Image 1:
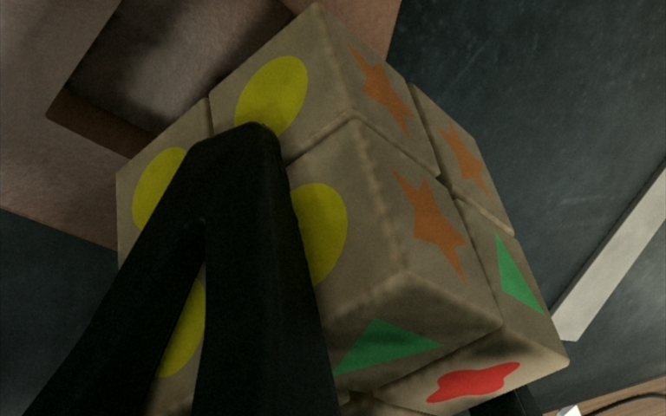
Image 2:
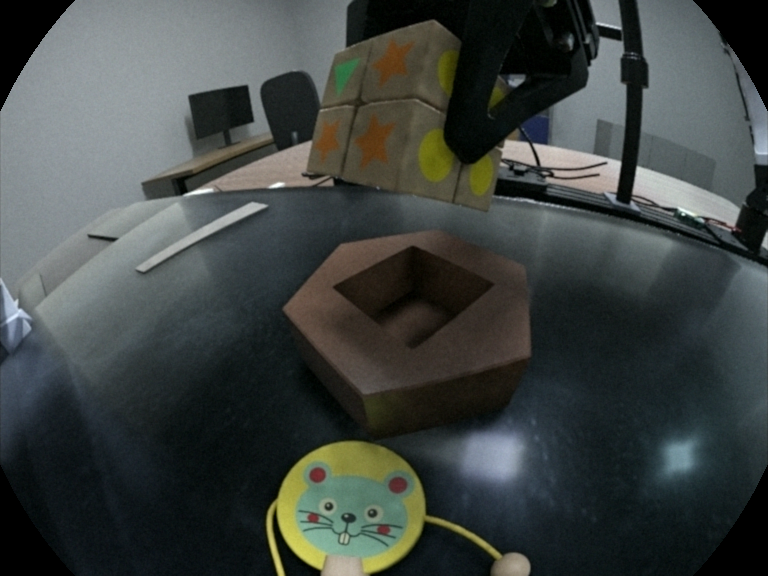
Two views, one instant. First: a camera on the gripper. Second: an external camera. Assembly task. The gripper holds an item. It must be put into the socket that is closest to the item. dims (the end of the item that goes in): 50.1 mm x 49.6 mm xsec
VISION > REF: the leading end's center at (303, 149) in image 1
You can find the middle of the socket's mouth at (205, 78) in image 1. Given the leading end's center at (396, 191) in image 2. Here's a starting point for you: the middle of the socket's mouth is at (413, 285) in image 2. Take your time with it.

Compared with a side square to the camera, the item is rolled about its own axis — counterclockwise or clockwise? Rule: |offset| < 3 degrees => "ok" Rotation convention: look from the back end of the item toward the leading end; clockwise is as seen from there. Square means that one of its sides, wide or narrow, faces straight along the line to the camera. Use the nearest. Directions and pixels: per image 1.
counterclockwise

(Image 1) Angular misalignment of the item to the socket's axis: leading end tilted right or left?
right

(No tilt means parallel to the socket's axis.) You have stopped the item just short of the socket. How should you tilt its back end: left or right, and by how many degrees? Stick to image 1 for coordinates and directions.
Right, 15°

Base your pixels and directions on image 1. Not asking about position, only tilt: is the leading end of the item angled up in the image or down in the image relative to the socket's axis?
up

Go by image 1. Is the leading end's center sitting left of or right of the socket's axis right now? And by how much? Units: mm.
4.9 mm right

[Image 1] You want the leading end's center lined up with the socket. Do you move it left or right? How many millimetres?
4.9 mm left

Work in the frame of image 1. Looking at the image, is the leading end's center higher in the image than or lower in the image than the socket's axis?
higher
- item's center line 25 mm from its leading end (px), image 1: (328, 259)
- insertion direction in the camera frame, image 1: [-0.47, -0.52, 0.71]
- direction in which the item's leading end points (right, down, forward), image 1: [-0.20, -0.80, 0.57]
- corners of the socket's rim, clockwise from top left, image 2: (330, 286), (413, 244), (496, 283), (412, 350)
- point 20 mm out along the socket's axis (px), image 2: (412, 245)
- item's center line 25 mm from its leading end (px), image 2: (412, 125)
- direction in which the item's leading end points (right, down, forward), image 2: [-0.22, 0.92, 0.33]
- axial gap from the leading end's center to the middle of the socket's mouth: 43.4 mm
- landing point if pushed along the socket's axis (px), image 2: (402, 288)
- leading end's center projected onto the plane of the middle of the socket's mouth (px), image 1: (224, 66)

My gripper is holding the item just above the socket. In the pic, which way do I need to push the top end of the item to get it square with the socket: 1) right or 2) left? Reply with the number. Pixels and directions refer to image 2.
2
